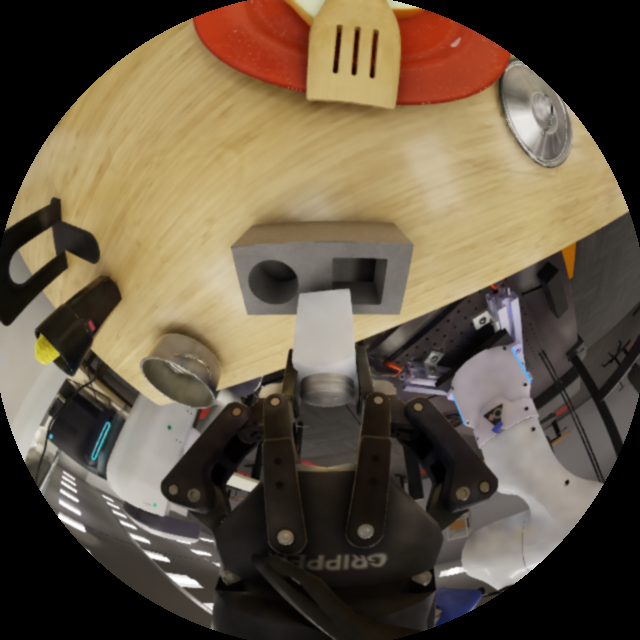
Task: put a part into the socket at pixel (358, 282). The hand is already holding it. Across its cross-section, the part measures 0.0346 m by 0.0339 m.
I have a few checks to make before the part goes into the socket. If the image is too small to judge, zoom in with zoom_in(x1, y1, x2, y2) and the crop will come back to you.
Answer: zoom_in(250, 170, 500, 420)
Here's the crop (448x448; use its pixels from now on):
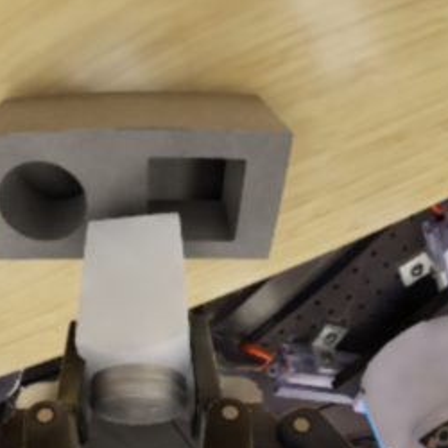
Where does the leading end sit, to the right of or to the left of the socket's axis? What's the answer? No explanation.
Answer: Left
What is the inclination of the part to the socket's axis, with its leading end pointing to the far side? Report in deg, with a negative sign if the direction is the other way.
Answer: -11
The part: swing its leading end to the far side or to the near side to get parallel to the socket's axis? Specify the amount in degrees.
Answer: Far side, 11 deg
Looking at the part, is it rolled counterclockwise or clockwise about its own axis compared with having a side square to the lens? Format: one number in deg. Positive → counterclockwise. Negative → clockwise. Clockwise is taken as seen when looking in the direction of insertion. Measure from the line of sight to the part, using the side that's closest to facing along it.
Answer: +8
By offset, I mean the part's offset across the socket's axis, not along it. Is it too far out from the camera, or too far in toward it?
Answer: Too far out from the camera, 12.7 mm.
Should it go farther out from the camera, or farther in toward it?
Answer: Farther in toward the camera, 12.7 mm.
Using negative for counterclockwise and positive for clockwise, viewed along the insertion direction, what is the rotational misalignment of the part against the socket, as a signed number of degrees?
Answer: -8°
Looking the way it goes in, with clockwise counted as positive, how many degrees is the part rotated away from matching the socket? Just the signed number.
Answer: -8
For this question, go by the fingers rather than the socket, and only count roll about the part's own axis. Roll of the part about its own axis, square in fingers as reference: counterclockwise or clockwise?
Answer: Counterclockwise
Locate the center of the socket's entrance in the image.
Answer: (194, 201)
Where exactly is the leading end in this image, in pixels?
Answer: (139, 247)
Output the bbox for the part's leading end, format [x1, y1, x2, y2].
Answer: [87, 211, 184, 277]
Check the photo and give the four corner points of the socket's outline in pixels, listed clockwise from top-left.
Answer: (147, 157), (246, 159), (234, 241), (147, 241)
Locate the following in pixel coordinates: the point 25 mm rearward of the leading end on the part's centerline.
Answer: (139, 299)
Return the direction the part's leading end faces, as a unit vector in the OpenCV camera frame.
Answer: [0.02, -0.78, 0.63]
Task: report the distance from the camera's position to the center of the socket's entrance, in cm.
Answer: 16.1 cm
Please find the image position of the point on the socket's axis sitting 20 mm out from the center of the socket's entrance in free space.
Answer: (200, 230)
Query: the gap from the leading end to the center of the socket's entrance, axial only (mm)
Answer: 9.4 mm
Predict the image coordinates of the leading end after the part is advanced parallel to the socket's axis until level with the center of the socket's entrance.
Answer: (139, 233)
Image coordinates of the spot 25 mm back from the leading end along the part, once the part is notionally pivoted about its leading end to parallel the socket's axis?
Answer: (138, 290)
